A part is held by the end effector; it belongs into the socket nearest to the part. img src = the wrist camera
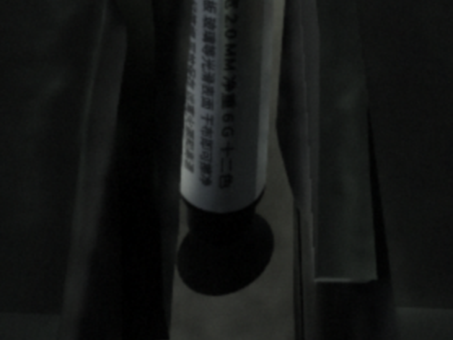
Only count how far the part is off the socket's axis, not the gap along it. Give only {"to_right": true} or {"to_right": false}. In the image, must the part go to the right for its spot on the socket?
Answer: {"to_right": false}
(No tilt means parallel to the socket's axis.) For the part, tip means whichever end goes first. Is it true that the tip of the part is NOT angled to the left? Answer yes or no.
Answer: no
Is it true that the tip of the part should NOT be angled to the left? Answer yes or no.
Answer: yes
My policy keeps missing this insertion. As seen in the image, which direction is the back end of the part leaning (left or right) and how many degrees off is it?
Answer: Right, 16 degrees
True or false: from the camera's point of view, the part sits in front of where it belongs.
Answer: False
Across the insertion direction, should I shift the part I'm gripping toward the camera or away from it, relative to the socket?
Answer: I should shift it toward the camera.
